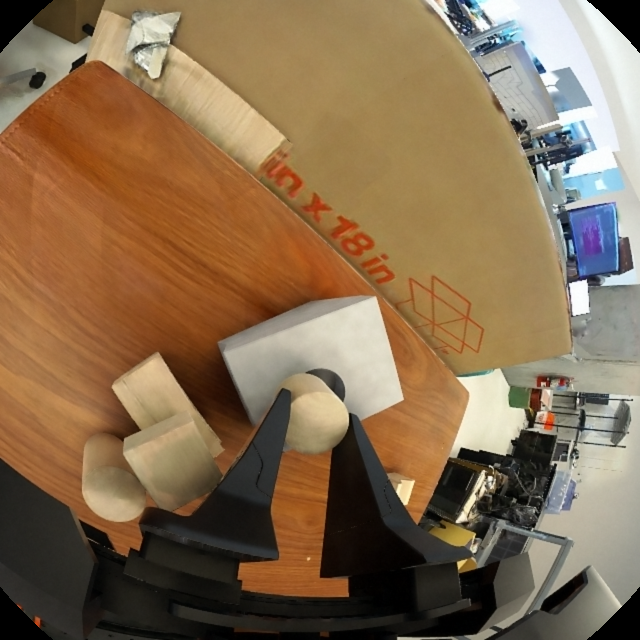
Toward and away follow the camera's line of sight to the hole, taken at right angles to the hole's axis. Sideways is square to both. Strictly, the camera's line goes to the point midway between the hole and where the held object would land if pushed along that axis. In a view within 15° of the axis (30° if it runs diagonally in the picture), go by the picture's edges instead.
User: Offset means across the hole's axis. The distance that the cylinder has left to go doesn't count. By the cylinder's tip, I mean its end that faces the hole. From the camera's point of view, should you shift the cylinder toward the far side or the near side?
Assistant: The far side
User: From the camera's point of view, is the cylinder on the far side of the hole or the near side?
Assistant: The near side
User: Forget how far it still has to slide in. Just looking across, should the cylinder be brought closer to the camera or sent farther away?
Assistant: farther away
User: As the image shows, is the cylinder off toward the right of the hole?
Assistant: No
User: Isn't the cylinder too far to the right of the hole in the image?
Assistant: No
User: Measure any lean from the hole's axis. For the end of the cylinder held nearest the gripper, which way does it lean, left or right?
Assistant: right
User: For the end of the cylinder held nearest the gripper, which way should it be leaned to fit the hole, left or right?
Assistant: left
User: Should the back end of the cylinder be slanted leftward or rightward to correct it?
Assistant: It should be slanted leftward.
